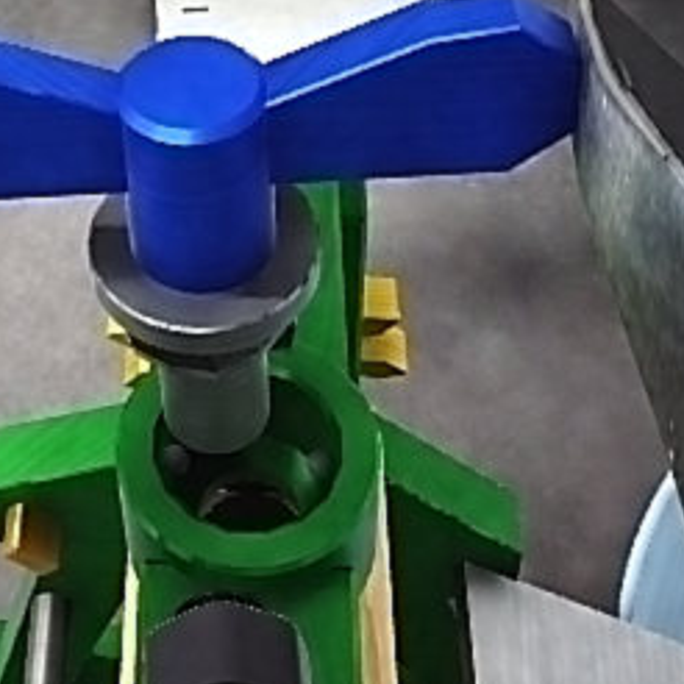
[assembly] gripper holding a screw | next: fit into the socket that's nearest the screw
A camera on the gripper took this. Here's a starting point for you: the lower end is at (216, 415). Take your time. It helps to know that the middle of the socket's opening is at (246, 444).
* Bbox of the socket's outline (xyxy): [158, 366, 335, 528]
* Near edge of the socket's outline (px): (250, 529)
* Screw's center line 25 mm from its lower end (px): (205, 270)
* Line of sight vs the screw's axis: 36°
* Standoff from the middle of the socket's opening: 1.3 mm
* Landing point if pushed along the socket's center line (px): (217, 421)
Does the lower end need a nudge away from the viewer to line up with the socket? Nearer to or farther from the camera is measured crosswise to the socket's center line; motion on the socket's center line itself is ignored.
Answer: No
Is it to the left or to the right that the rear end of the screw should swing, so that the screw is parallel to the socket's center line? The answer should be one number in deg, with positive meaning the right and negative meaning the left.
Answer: 1
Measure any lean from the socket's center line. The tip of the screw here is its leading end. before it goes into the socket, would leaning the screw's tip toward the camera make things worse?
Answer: yes
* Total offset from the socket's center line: 4.3 mm
